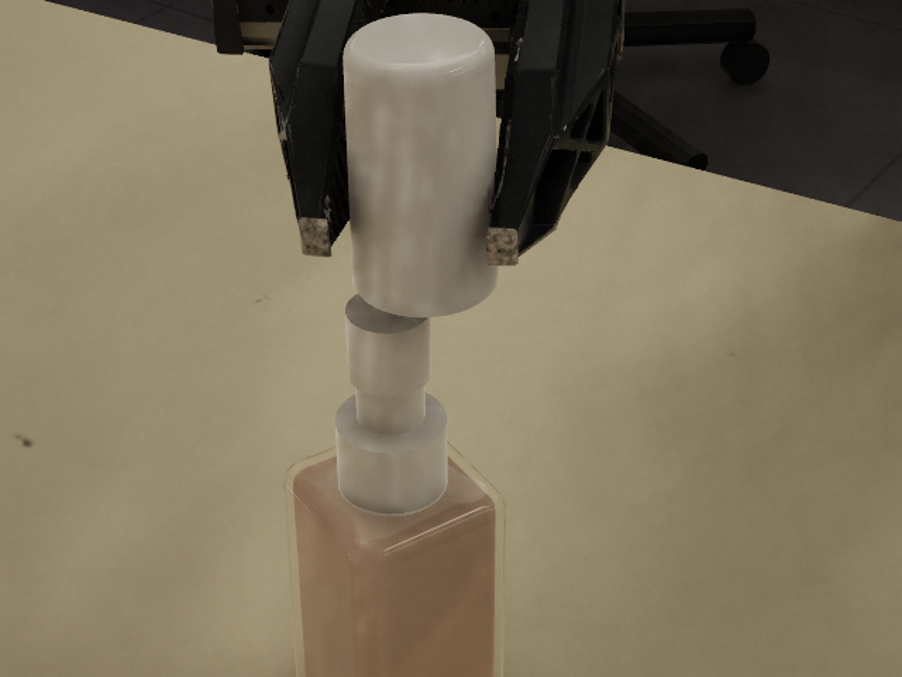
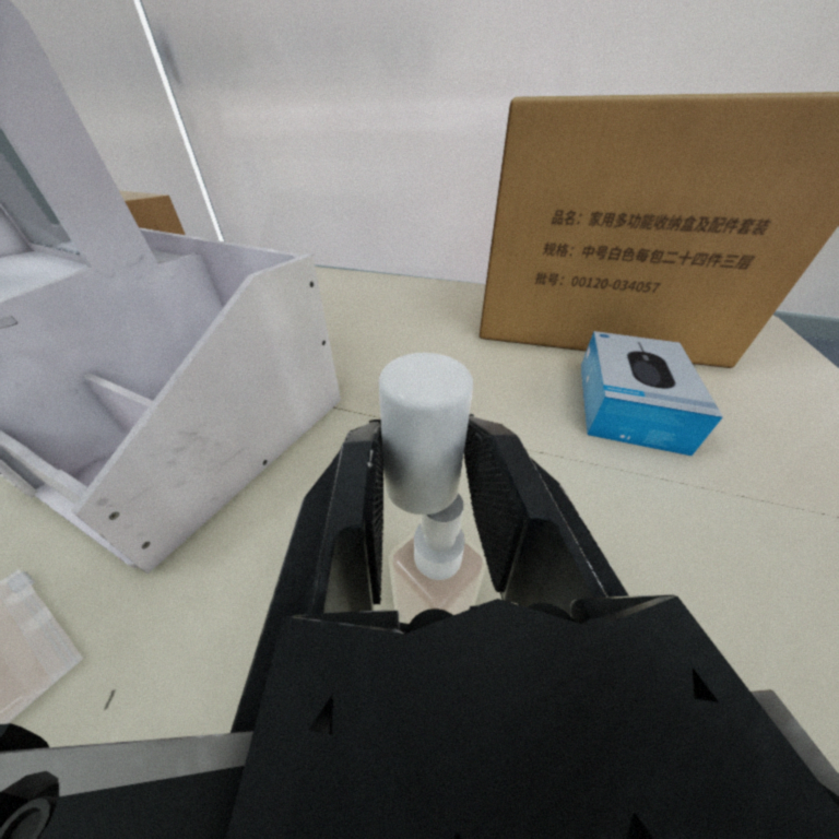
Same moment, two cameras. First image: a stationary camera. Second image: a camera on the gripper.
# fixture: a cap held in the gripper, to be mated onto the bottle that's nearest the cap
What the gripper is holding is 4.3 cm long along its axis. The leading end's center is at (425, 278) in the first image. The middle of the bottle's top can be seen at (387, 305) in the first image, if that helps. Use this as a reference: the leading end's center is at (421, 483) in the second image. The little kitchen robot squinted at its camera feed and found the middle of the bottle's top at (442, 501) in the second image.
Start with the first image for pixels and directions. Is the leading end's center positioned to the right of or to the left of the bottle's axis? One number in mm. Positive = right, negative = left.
+6.4
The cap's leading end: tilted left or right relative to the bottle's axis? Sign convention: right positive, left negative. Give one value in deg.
+0.8
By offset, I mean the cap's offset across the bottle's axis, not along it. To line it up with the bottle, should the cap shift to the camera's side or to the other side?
the other side
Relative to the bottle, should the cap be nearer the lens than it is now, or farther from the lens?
Farther
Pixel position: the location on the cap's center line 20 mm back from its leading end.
(422, 171)
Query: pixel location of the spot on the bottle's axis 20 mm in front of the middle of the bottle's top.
(384, 202)
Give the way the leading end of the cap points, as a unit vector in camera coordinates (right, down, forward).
[0.02, 0.83, 0.56]
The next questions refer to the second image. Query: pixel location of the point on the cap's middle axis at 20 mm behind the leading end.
(423, 439)
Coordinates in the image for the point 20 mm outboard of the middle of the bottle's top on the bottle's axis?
(446, 462)
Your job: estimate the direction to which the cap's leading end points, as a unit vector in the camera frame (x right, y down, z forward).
[-0.02, 0.75, 0.66]
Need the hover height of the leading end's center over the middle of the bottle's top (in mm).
7.5
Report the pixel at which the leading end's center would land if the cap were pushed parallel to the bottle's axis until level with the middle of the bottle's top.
(421, 497)
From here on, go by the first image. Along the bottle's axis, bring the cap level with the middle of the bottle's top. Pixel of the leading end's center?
(426, 315)
